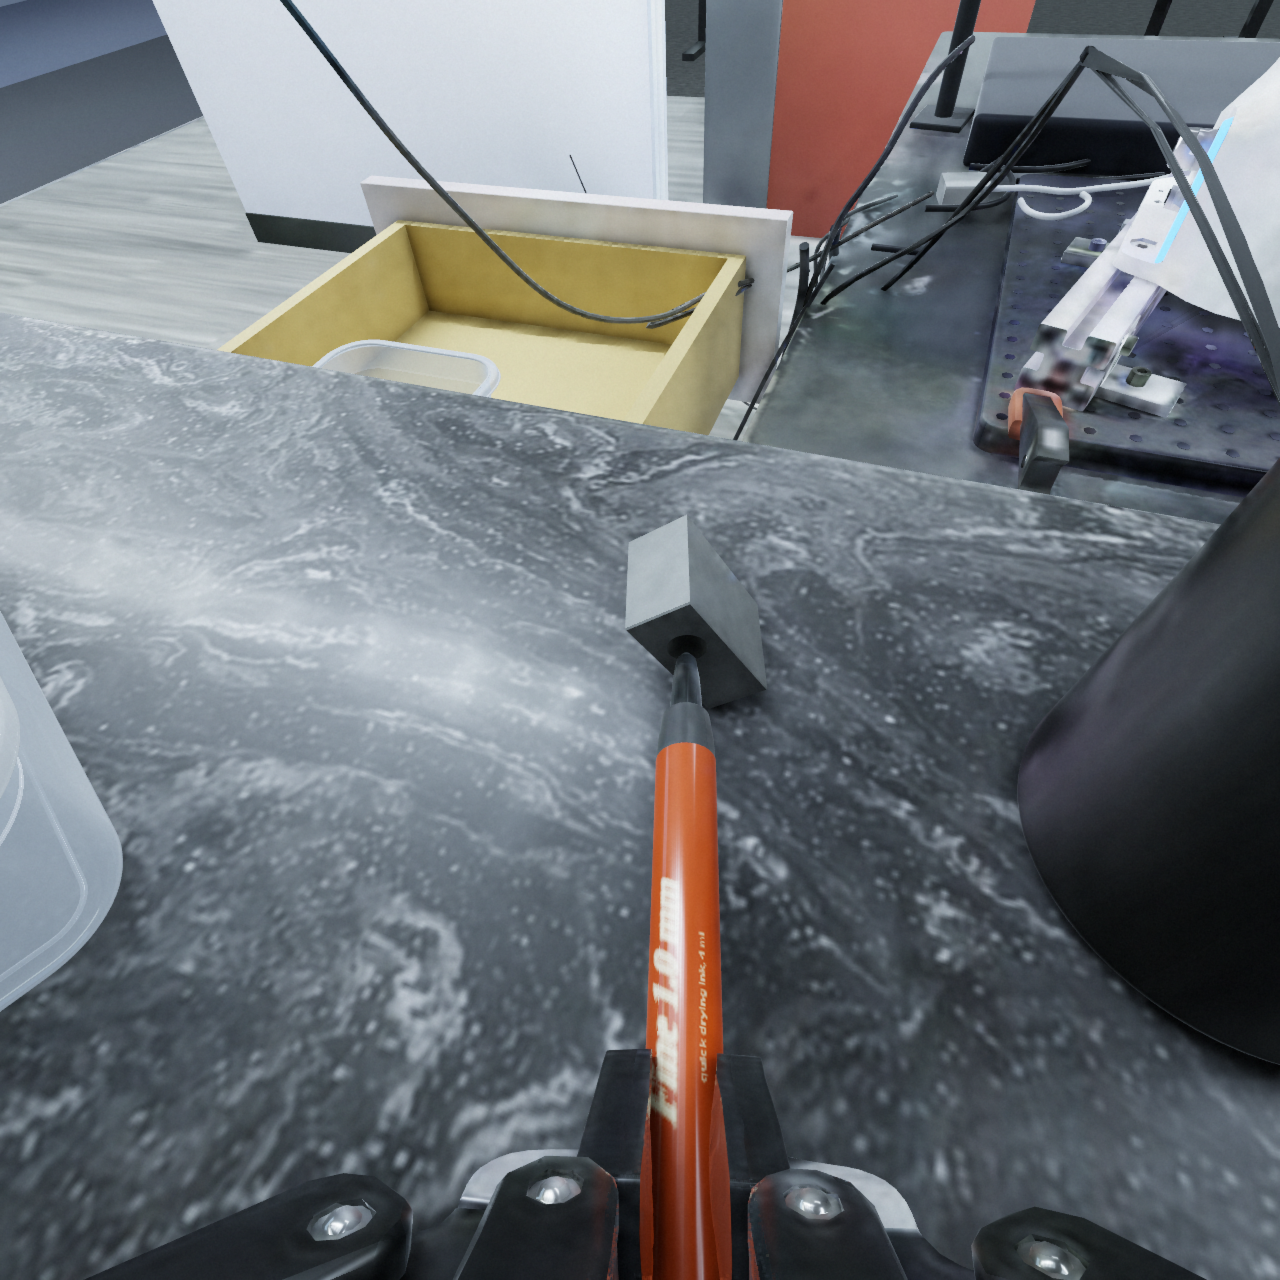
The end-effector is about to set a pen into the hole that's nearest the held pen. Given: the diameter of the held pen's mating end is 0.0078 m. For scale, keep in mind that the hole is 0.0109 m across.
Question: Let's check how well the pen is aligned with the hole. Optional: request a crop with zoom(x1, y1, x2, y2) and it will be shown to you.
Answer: zoom(600, 620, 760, 780)
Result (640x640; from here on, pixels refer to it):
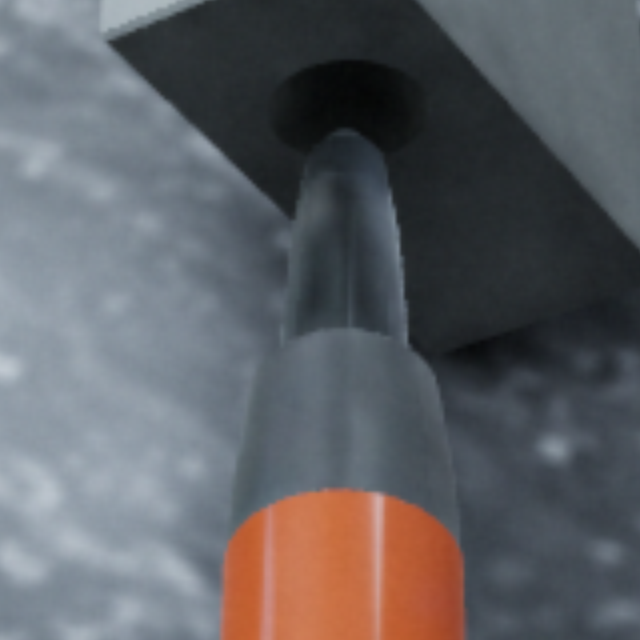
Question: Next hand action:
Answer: Swing the pen's back end 11 deg farther from the camera, pivoting on its leading end. Then guide it straight in.
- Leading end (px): (345, 140)
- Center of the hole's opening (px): (348, 111)
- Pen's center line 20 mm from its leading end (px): (344, 357)
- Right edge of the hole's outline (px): (430, 109)
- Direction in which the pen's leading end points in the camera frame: [0.05, -0.65, 0.76]
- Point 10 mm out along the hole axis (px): (352, 233)
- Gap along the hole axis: 1.9 mm
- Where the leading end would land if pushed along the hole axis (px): (344, 117)
